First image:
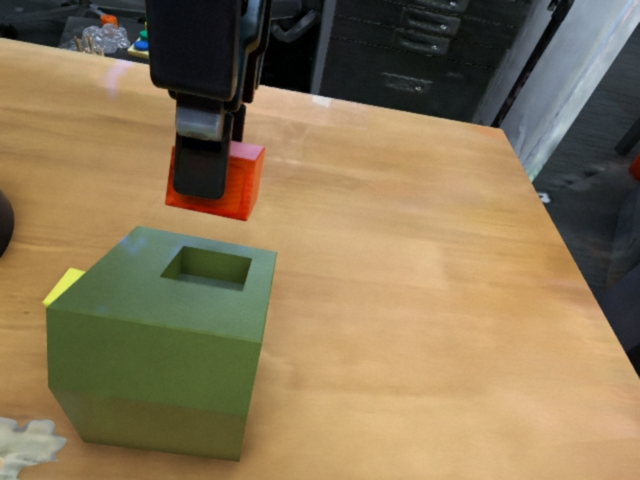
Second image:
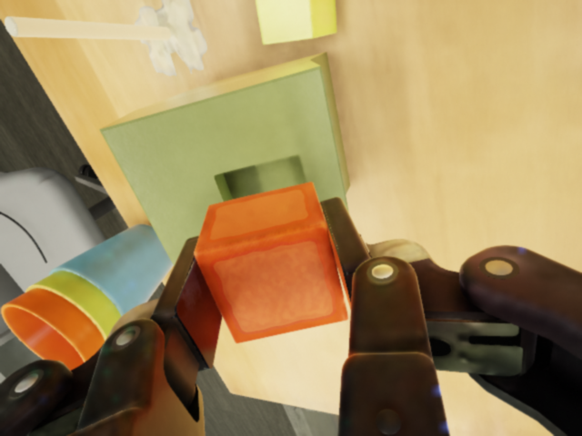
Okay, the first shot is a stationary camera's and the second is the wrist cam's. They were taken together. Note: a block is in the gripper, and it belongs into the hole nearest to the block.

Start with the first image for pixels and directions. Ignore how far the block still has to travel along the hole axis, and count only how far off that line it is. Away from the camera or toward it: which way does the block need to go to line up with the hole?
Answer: toward
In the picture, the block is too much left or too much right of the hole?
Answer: Too much left
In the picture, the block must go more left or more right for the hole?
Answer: More right
